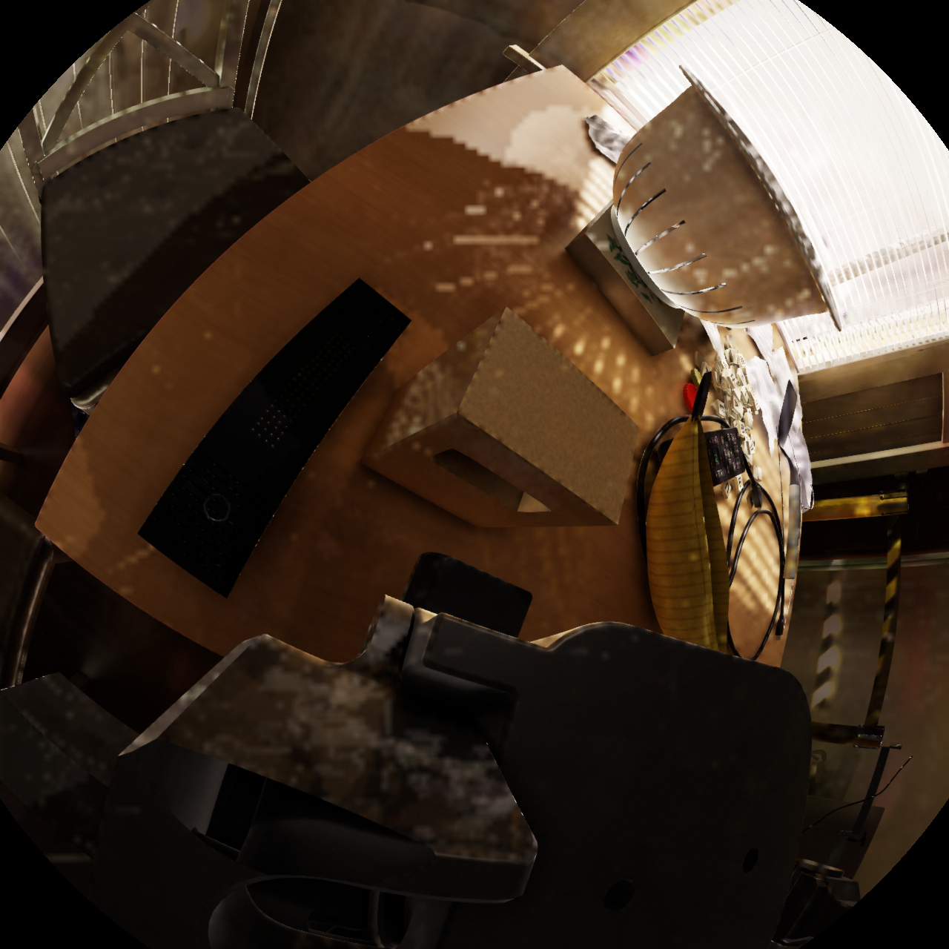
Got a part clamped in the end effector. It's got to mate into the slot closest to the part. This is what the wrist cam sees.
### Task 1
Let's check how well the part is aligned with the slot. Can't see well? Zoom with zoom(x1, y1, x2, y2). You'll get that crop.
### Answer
zoom(390, 430, 650, 690)
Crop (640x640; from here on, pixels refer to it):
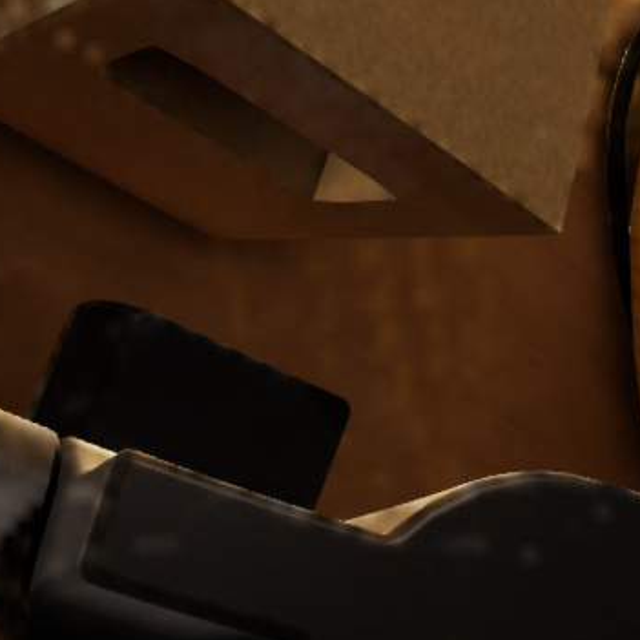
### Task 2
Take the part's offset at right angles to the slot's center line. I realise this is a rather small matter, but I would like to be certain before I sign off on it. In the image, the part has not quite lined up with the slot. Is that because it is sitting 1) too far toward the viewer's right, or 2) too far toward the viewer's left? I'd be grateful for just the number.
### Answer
1
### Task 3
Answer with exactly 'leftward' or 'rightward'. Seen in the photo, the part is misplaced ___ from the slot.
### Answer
rightward
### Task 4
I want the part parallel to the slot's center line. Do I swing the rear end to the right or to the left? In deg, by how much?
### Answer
right, 1°
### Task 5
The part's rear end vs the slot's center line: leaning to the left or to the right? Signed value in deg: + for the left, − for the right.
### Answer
+1
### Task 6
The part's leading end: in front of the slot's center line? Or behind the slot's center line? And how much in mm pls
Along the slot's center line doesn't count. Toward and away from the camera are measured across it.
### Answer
in front, 0.6 mm
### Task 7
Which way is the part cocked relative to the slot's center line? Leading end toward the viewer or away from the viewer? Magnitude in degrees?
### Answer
toward, 3°
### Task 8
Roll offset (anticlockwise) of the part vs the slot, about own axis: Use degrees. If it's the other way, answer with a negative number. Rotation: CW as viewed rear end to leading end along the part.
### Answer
-7
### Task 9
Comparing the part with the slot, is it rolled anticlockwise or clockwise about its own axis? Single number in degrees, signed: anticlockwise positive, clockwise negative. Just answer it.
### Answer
-7
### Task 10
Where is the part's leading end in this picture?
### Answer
[221, 349]
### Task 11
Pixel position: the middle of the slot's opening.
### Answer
[248, 134]
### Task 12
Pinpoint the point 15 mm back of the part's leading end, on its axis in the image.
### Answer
[183, 446]
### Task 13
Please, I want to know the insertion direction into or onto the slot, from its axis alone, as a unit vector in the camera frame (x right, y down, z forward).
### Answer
[0.35, -0.87, 0.34]
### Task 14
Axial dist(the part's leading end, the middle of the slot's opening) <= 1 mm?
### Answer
no
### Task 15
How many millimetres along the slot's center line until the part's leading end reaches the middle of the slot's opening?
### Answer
32.1 mm
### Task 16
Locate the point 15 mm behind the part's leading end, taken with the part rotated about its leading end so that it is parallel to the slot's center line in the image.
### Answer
[184, 446]
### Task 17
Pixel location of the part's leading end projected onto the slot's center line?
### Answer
[172, 331]
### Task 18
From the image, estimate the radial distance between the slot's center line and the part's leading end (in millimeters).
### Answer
7.5 mm
